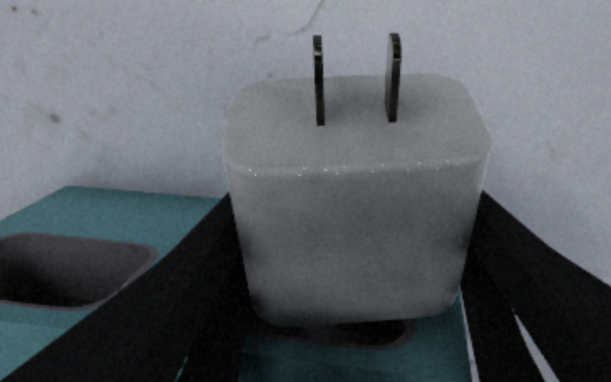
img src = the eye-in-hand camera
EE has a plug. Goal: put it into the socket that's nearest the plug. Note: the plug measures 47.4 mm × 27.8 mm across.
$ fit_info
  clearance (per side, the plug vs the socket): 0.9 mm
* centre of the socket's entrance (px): (307, 295)
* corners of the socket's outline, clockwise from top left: (234, 254), (408, 272), (405, 350), (184, 323)
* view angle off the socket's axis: 56 deg
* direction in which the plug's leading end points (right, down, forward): [0.00, 0.82, 0.57]
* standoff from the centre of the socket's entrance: 7 mm
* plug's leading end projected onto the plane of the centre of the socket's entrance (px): (352, 297)
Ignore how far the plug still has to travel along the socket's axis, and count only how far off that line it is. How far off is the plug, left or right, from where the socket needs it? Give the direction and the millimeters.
11 mm right
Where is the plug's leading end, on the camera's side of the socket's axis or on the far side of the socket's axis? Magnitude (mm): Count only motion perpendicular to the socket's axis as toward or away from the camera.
camera's side, 1 mm
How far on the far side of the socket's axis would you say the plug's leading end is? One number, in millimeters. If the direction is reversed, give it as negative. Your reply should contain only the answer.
-1
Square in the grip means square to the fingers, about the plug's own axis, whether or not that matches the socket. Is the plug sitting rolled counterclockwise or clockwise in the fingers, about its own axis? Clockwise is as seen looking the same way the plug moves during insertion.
counterclockwise
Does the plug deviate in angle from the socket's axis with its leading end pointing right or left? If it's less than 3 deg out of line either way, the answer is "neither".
neither
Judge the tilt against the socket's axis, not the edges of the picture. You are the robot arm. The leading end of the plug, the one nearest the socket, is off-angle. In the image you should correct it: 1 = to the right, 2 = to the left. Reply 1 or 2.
2
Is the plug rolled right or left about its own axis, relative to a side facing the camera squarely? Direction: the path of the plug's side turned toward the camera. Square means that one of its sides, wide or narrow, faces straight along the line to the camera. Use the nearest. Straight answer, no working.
right
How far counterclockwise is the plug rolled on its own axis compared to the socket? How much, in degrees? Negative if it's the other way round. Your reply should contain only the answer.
13
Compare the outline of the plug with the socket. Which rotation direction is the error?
Counterclockwise
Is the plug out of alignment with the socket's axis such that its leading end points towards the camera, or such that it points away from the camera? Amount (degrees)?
away, 24 deg
